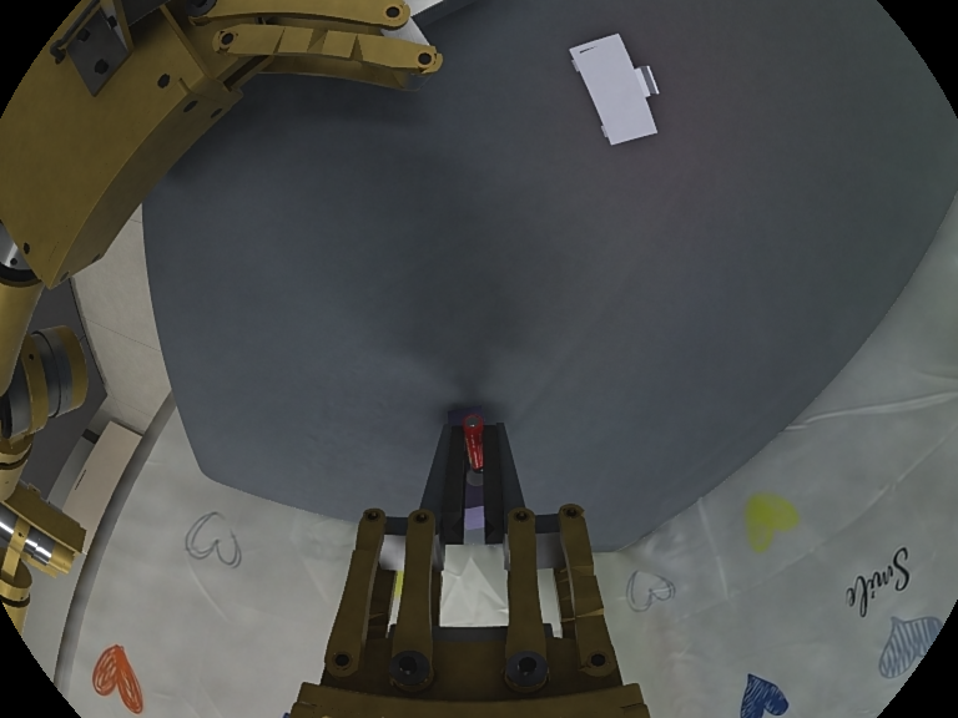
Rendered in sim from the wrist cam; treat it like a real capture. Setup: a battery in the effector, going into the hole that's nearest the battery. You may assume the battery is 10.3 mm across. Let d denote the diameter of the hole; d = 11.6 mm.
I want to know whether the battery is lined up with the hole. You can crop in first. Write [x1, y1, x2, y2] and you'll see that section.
[420, 410, 550, 540]
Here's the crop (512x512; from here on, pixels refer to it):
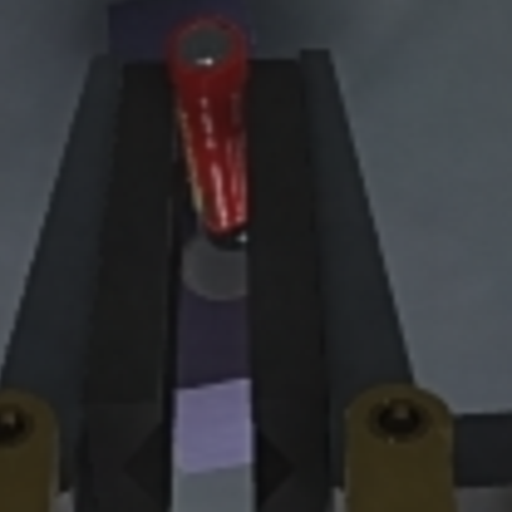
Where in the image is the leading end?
(233, 228)
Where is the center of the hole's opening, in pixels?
(223, 261)
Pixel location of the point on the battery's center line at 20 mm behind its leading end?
(221, 152)
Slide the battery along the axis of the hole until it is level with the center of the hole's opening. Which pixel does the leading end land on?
(234, 232)
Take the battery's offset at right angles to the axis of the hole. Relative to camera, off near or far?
Far
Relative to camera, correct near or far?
Near
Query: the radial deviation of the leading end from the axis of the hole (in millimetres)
5.6
